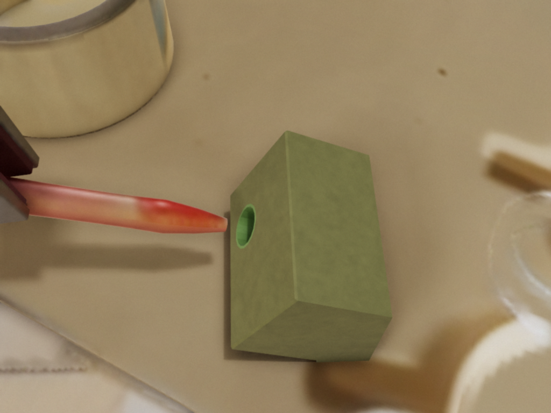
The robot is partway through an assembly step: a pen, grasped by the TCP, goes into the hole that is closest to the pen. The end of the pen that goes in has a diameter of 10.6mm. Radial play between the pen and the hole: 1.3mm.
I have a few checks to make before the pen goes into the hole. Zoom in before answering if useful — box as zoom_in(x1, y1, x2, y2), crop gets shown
zoom_in(100, 140, 280, 320)
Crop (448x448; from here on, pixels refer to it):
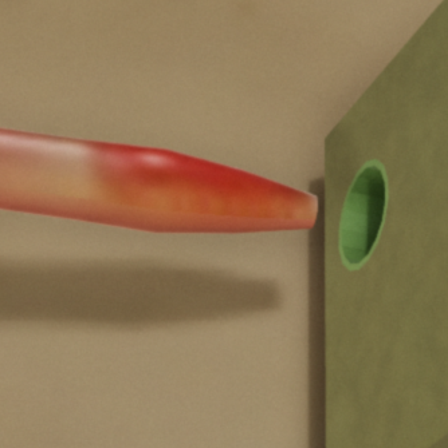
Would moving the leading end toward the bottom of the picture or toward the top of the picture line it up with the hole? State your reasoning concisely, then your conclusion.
Leading end at (313, 212), hole at (362, 214)
Gap along the axis ≈ 8.0 mm
Pushed straight in, it lands at (368, 224)
Its miss has a component of 8.2 px toward the bottom of the picture
Scale that way ≈ 7.61 px/mm
Offset = 8.2 / 7.61 = 1.1 mm
=> Up
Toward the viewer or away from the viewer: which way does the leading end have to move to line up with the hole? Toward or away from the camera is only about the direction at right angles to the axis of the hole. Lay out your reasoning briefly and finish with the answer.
Leading end at (313, 212), hole at (362, 214)
Gap along the axis ≈ 8.0 mm
Pushed straight in, it lands at (368, 224)
Its miss has a component of 8.1 px toward the viewer
Scale that way ≈ 2.95 px/mm
Offset = 8.1 / 2.95 = 2.7 mm
=> Away
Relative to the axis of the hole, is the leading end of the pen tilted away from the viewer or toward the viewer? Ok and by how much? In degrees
Toward, 7°
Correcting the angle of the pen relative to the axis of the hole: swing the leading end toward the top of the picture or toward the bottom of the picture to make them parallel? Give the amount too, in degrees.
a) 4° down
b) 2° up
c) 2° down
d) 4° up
a
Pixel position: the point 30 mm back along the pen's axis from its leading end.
(77, 179)
